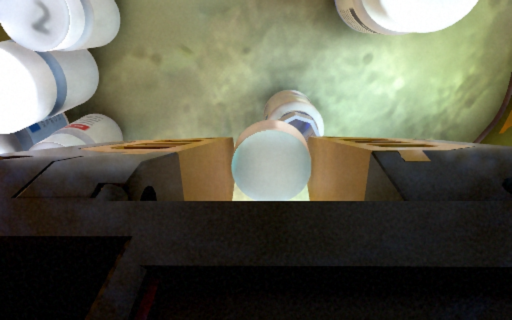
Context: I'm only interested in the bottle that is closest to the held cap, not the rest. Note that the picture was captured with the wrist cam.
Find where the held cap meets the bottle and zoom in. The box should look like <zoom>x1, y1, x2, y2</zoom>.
<zoom>180, 50, 360, 230</zoom>
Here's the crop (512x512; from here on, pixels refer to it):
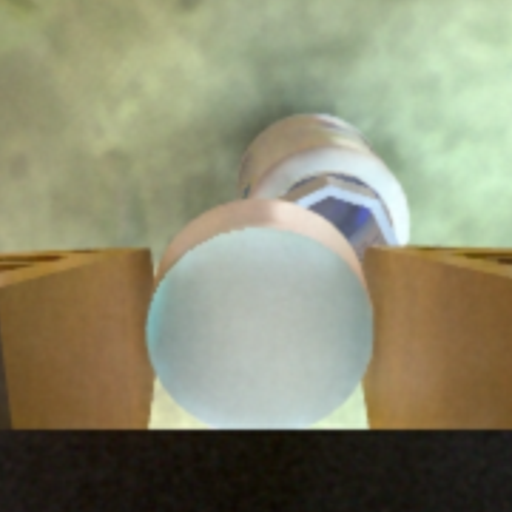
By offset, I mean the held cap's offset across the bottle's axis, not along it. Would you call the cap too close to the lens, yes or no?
Yes
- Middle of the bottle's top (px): (333, 252)
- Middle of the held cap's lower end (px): (259, 299)
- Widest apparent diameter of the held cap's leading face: 212 px
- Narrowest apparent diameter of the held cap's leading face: 197 px
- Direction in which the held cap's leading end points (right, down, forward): [0.03, -0.38, 0.93]
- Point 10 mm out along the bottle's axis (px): (341, 274)
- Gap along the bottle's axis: 29 mm
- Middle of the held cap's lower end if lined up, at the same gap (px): (360, 326)
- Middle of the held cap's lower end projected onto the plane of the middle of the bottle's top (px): (251, 229)
